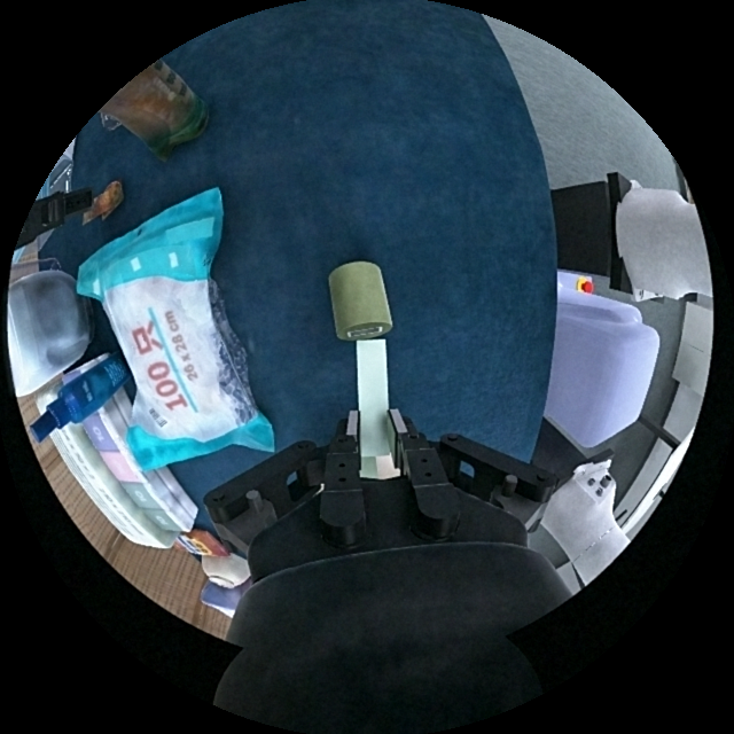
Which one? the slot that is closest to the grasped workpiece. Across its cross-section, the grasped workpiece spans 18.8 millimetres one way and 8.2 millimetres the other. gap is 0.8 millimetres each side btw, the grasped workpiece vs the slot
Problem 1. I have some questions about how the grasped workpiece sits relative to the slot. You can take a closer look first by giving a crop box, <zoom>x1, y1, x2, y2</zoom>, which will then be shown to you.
<zoom>270, 300, 410, 440</zoom>
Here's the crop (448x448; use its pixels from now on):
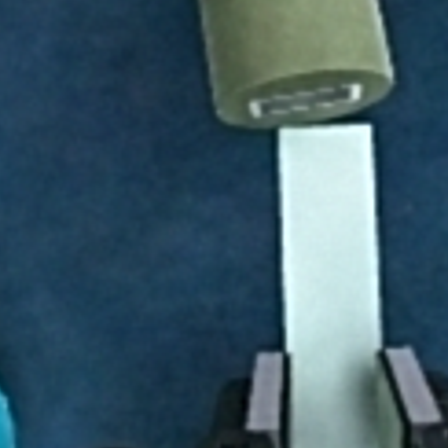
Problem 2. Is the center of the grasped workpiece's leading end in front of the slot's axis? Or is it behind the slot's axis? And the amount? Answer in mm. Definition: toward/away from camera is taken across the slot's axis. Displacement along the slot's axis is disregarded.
Unclear from this view: somewhere between 8.0 mm in front and 4.0 mm behind. I'd look again from closer, or from another side.
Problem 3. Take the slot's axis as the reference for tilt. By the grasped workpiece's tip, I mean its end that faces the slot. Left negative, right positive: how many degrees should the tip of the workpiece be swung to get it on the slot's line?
-8°
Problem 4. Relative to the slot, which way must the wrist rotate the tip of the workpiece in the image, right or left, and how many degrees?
Left, 8 degrees
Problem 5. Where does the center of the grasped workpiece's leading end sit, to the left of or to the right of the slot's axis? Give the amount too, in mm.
2.7 mm right
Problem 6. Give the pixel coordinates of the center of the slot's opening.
(305, 100)
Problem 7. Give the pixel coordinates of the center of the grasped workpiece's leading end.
(324, 131)
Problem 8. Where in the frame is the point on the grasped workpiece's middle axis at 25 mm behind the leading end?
(329, 249)
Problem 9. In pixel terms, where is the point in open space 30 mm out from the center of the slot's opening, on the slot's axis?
(329, 235)
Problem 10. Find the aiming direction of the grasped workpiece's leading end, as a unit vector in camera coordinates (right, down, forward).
[-0.04, -0.99, 0.14]
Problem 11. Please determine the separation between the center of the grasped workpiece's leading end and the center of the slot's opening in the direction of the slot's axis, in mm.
8.6
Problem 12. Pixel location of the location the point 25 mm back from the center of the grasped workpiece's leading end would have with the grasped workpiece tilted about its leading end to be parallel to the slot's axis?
(345, 247)
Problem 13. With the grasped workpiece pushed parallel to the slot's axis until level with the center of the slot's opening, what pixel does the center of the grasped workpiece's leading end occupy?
(317, 93)
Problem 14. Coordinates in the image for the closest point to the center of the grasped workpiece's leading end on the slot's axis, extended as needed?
(312, 138)
